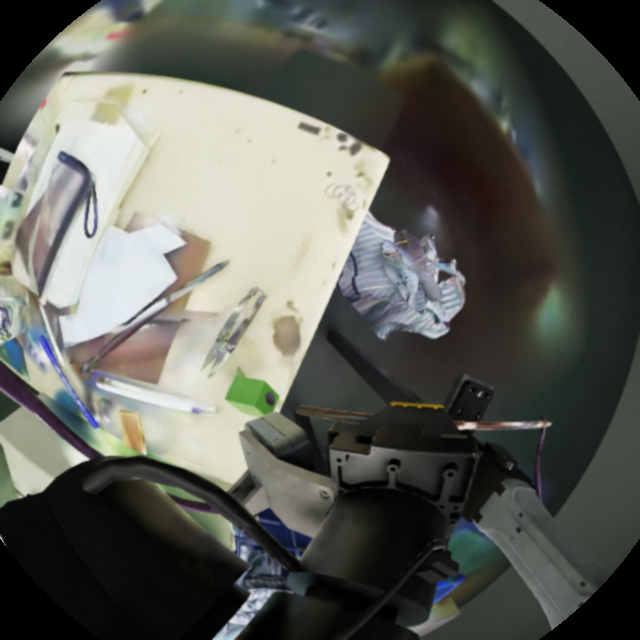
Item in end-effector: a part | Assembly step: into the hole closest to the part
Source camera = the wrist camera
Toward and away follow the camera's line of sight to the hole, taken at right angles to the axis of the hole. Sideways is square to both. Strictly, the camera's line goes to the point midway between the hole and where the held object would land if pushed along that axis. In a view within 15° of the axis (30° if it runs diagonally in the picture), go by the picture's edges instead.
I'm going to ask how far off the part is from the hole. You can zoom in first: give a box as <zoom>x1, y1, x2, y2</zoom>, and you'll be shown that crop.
<zoom>250, 350, 370, 470</zoom>
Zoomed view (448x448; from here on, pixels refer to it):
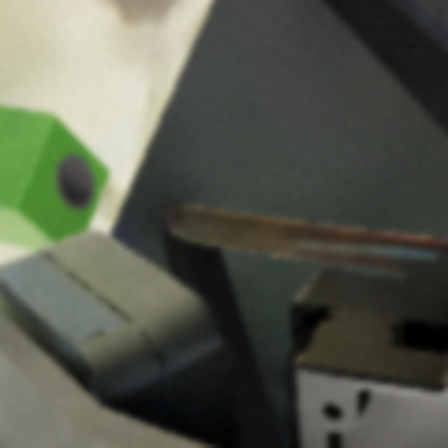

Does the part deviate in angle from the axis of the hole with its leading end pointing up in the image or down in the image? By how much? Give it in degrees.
0 deg

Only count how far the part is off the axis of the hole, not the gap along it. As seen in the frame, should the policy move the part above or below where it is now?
Above
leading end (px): (175, 221)
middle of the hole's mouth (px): (76, 182)
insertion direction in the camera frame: [-0.91, 0.00, 0.41]
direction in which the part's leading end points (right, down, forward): [-0.91, 0.00, 0.42]
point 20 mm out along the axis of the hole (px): (145, 194)
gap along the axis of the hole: 28 mm
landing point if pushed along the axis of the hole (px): (76, 203)
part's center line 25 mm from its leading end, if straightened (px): (273, 236)
